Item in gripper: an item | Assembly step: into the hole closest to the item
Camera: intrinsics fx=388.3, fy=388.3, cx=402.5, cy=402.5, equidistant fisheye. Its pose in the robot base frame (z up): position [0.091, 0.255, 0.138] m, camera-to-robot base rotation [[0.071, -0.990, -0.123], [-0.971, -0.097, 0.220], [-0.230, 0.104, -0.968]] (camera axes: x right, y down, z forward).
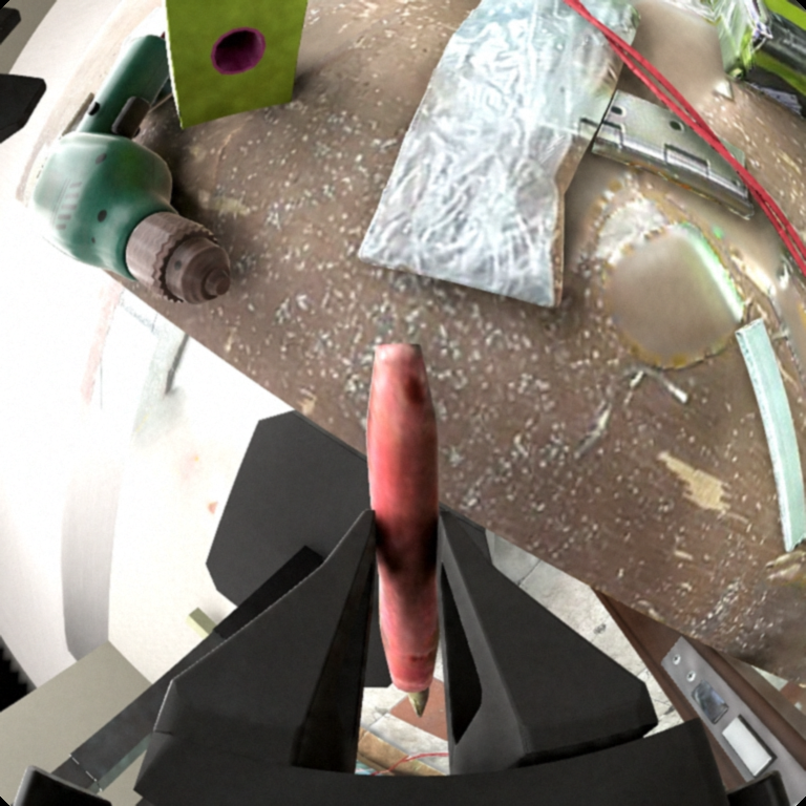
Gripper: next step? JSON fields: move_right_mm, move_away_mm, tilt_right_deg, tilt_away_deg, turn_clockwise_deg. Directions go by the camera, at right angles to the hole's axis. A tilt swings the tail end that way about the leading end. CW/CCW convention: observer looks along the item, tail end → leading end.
{"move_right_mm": -4.5, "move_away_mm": -5.0, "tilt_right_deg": 24, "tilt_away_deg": -3, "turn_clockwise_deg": 0}
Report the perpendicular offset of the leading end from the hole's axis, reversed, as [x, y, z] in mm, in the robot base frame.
[-1.6, 2.8, 5.9]
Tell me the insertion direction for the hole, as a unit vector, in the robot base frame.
[0.86, 0.51, 0.00]
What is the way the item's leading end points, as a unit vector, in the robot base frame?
[0.99, 0.12, -0.05]
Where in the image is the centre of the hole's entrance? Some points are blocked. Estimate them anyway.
(238, 51)
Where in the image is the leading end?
(397, 346)
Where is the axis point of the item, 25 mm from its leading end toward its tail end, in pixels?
(400, 435)
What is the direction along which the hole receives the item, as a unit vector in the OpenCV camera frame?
[-0.43, -0.90, 0.00]
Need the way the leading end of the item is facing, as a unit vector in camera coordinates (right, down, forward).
[-0.03, -1.00, -0.05]
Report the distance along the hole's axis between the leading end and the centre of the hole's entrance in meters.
0.1450 m
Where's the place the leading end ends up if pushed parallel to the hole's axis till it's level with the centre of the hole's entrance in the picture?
(251, 54)
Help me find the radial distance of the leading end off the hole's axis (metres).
0.0068
